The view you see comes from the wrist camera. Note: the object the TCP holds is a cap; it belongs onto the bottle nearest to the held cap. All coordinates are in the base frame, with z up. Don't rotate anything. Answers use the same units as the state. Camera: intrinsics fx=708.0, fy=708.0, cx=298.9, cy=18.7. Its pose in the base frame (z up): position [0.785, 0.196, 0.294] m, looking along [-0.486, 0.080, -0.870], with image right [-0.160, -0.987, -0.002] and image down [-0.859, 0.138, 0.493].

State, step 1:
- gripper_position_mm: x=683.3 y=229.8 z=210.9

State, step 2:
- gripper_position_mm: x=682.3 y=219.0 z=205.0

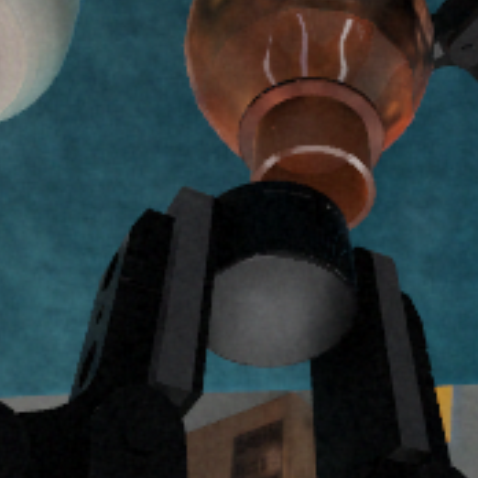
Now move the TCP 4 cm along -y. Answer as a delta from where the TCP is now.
x=0.0 y=-40.0 z=0.0

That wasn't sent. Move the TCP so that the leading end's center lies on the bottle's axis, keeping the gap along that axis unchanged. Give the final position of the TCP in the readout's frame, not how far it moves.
x=684.4 y=210.5 z=205.0

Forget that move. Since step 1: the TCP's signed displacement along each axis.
x=-1.0 y=-10.8 z=-5.9
